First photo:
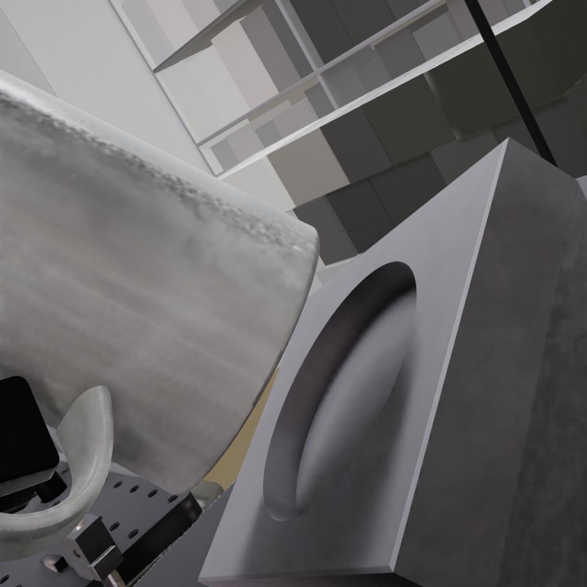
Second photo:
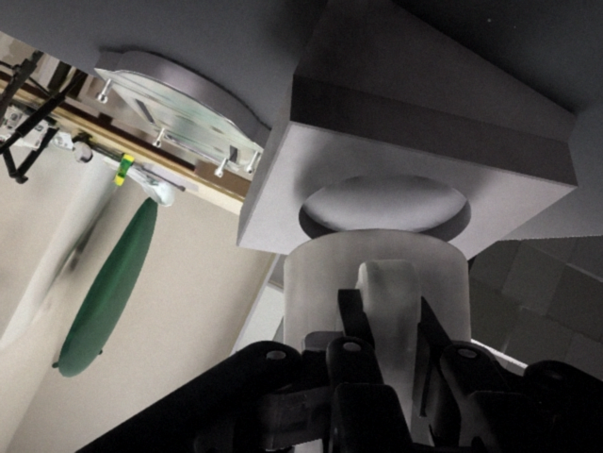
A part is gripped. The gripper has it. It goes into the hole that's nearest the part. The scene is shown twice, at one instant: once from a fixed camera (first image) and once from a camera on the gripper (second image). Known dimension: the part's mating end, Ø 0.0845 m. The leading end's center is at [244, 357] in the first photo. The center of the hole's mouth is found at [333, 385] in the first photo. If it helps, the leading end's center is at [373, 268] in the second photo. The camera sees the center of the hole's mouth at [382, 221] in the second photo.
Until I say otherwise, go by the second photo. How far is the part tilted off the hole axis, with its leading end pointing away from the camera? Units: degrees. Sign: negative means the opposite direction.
-0.7
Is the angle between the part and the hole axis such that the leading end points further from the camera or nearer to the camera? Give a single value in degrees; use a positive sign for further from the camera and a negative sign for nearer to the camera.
-0.7
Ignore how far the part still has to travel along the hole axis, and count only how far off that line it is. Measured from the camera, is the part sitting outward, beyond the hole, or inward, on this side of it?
Inward
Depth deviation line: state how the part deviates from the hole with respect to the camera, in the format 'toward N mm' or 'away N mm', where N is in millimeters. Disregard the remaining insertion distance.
toward 13.2 mm
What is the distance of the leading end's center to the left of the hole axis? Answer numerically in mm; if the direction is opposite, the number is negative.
5.1
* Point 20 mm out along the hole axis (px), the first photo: [278, 356]
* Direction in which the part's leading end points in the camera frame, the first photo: [0.85, 0.48, 0.21]
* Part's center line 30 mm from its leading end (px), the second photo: [374, 331]
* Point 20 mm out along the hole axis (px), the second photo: [383, 256]
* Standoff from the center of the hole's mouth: 32.1 mm
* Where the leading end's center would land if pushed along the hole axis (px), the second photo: [372, 208]
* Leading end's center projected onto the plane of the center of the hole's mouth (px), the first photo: [338, 406]
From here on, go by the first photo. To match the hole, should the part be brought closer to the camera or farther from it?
Farther
